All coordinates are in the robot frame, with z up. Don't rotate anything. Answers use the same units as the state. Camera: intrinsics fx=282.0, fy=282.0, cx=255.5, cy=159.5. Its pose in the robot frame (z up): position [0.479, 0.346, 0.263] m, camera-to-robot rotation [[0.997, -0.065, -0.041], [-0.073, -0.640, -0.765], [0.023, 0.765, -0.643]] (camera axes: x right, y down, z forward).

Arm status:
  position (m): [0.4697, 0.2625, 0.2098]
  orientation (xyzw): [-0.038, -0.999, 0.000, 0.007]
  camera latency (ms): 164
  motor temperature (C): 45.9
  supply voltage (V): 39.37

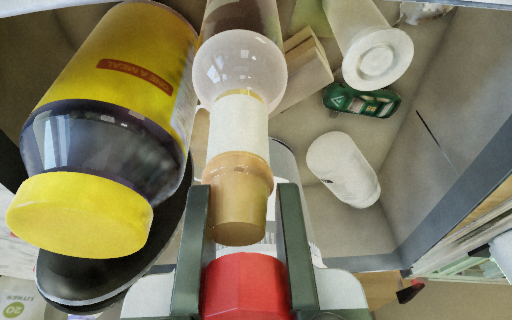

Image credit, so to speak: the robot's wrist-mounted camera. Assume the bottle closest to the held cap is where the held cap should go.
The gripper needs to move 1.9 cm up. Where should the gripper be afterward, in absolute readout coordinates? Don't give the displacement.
[0.4697, 0.2625, 0.2288]
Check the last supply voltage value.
39.37 V
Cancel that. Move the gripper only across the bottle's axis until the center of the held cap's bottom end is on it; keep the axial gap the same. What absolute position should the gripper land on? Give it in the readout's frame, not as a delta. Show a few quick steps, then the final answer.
Now at [0.4697, 0.2625, 0.2098]
Move by [-0.0029, 0.0006, 0.0000]
x: 0.4697 - 0.0029 = 0.4668
y: 0.2625 + 0.0006 = 0.2631
z: 0.2098 + 0.0000 = 0.2098
Answer: [0.4668, 0.2631, 0.2098]
